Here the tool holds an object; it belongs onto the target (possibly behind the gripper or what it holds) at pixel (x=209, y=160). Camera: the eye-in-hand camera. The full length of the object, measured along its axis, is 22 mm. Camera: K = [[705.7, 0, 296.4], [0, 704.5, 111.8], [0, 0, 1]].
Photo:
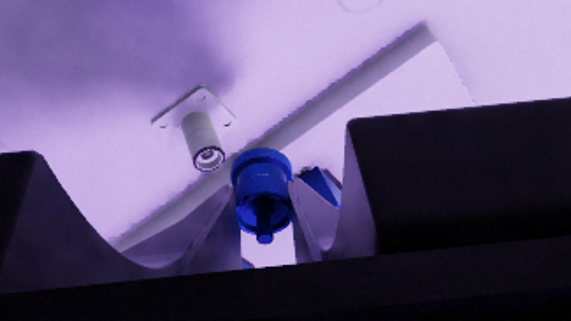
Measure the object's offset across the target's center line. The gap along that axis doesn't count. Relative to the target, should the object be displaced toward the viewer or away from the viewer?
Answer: Away from the viewer
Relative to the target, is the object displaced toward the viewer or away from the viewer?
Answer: Toward the viewer
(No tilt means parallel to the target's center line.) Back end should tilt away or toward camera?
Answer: away
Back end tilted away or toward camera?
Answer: toward
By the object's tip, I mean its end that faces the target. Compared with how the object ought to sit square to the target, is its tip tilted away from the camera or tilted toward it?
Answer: Away from the camera
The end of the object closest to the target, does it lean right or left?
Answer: It leans right.
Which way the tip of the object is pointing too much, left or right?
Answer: It points too much to the right.
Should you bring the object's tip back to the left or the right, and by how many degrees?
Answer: The left, 14°
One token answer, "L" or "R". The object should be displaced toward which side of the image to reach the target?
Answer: L
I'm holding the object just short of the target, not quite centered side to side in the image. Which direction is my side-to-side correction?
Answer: Leftward.
